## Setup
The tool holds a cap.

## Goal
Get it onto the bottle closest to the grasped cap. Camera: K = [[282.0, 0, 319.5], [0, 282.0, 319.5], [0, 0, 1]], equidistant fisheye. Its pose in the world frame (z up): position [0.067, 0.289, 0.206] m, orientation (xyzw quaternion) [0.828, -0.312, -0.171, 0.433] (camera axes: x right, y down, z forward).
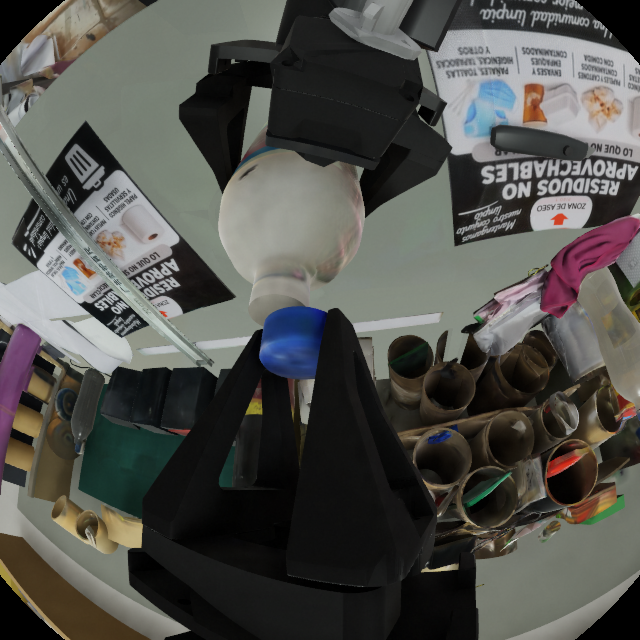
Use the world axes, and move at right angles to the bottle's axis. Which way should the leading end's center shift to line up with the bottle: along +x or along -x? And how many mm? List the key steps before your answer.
Move right ≈ -9.5 mm, along [0.65, -0.76, 0.00]
Move to the far side ≈ 3.0 mm, along [-0.76, -0.65, 0.00]
x: -9.5 × 0.65 + 3.0 × -0.76 = -8.5 mm
Answer: -x, 8.5 mm
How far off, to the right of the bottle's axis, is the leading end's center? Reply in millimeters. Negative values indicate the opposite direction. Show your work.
Leading end at (301, 328), bottle at (278, 313)
Gap along the axis ≈ 8.0 mm
Pushed straight on, it lands at (302, 311)
Its miss has a component of 24.3 px right
Scale that way ≈ 2.55 px/mm
Offset = 24.3 / 2.55 = 9.5 mm
Answer: 9.5
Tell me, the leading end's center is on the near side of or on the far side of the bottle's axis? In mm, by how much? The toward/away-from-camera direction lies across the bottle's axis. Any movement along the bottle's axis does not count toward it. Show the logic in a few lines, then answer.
Leading end at (301, 328), bottle at (278, 313)
Gap along the axis ≈ 8.0 mm
Pushed straight on, it lands at (302, 311)
Its miss has a component of 4.4 px to the near side
Scale that way ≈ 1.49 px/mm
Offset = 4.4 / 1.49 = 3.0 mm
Answer: Near side, 3.0 mm
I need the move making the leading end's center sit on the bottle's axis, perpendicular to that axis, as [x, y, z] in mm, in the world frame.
[-8.4, 5.3, 0.0]
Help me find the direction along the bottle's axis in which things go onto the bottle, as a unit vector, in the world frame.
[0.00, 0.00, -1.00]
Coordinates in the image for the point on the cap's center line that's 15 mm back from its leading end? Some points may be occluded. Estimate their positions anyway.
(299, 365)
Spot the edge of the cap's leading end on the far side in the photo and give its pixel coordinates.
(299, 346)
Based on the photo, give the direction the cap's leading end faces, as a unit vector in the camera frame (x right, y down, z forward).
[0.02, -0.83, 0.55]
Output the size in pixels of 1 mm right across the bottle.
2.5
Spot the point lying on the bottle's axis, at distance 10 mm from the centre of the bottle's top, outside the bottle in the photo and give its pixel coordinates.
(275, 335)
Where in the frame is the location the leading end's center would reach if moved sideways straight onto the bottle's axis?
(276, 330)
